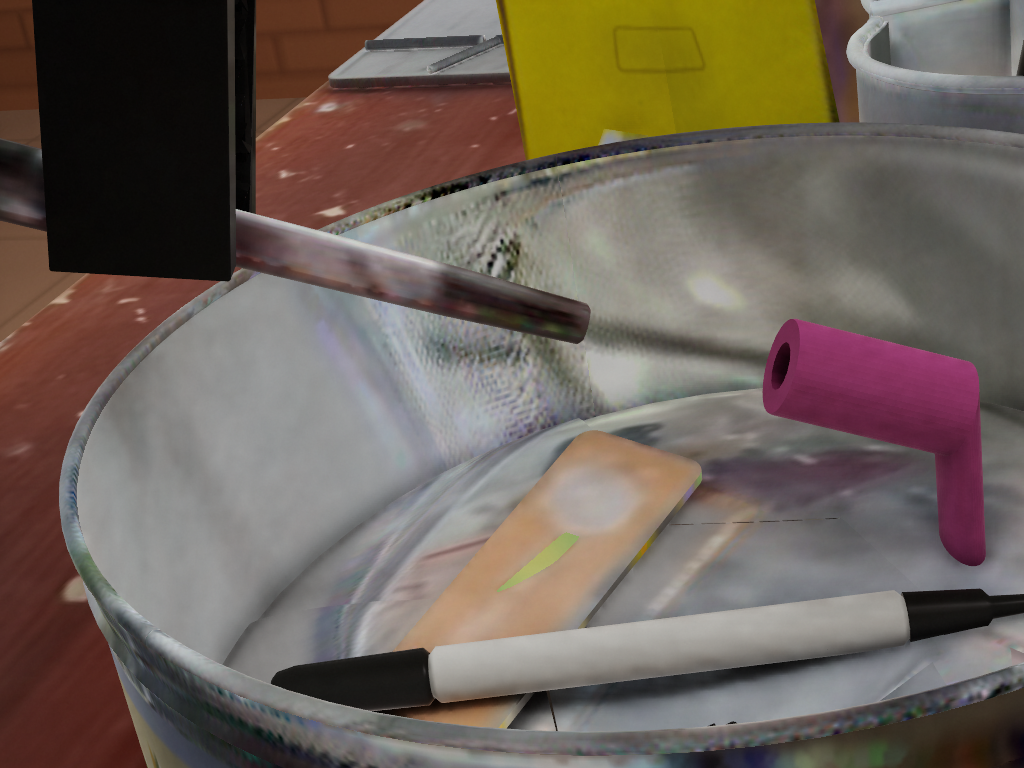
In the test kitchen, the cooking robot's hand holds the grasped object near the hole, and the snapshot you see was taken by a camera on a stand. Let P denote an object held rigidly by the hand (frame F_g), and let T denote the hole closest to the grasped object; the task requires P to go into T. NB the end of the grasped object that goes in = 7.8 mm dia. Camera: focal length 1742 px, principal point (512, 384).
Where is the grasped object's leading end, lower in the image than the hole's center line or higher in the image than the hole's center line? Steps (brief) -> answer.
Leading end at (586, 324), hole at (780, 366)
Gap along the axis ≈ 34.4 mm
Pushed straight in, it lands at (775, 370)
Its miss has a component of 5.4 px toward the bottom of the picture
Scale that way ≈ 5.8 px/mm
Offset = 5.4 / 5.8 = 0.9 mm
Answer: Lower
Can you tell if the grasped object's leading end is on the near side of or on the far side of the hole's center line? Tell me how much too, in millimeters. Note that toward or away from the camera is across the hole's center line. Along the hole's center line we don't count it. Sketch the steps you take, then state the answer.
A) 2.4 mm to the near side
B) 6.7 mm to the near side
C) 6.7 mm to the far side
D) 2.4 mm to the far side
Leading end at (586, 324), hole at (780, 366)
Gap along the axis ≈ 34.4 mm
Pushed straight in, it lands at (775, 370)
Its miss has a component of 4.2 px to the far side
Scale that way ≈ 1.78 px/mm
Offset = 4.2 / 1.78 = 2.4 mm
Answer: D
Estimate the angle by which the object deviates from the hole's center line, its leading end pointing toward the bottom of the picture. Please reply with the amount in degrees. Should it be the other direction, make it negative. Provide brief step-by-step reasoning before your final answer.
Leading end at (586, 324)
50 mm back along its center line: (298, 253)
If it were straight, that would be at (297, 255)
The difference has a component of 2.0 px toward the top of the picture
At about 6.02 px/mm, that's 2.0 / 6.02 = 0.3 mm
Its rear end leans asin(0.3 / 50) = 0° that way
Answer: 0
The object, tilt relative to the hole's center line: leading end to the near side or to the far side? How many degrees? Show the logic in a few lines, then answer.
If it were straight, the object would be seen about 79° from end-on
It's seen about 82° from end-on
Its rear end leans 82 - 79 = 3° to the far side, so its leading end points to the near side
Answer: 3 deg to the near side
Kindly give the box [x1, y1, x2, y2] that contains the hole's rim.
[771, 342, 790, 389]
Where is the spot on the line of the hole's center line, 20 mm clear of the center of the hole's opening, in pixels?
(670, 339)
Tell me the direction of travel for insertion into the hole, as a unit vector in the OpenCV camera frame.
[0.96, 0.22, 0.16]
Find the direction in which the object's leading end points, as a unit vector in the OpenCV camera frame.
[0.97, 0.23, 0.11]
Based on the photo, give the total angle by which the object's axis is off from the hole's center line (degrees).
3
